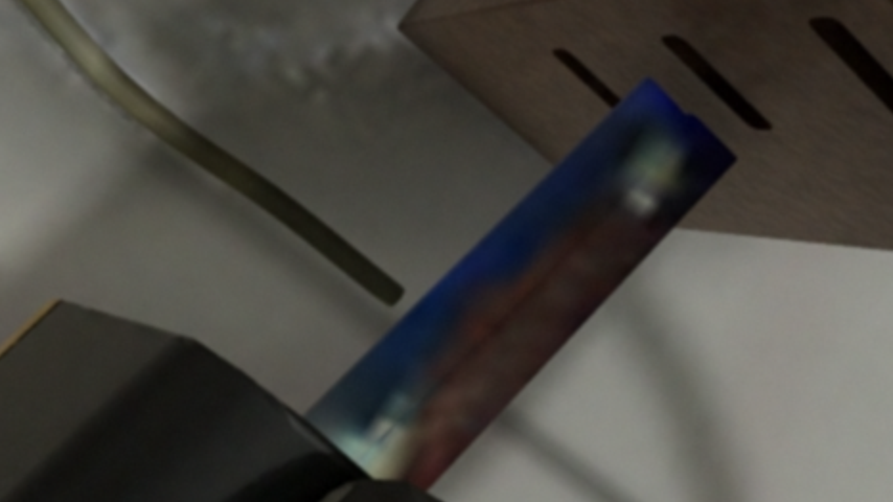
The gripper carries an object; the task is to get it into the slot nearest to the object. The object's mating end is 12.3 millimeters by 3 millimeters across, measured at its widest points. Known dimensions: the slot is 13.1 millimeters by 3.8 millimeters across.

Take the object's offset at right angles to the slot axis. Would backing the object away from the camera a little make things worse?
Yes
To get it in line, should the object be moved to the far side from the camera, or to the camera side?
To the camera side, 2 mm.
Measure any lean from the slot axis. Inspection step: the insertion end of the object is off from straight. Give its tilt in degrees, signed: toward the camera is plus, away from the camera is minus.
11°
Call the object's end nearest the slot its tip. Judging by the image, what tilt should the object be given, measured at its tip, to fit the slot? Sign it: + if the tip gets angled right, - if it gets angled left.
-10°
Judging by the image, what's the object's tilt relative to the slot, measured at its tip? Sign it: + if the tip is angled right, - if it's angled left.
10°
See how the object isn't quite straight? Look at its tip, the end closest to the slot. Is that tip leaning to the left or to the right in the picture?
Right
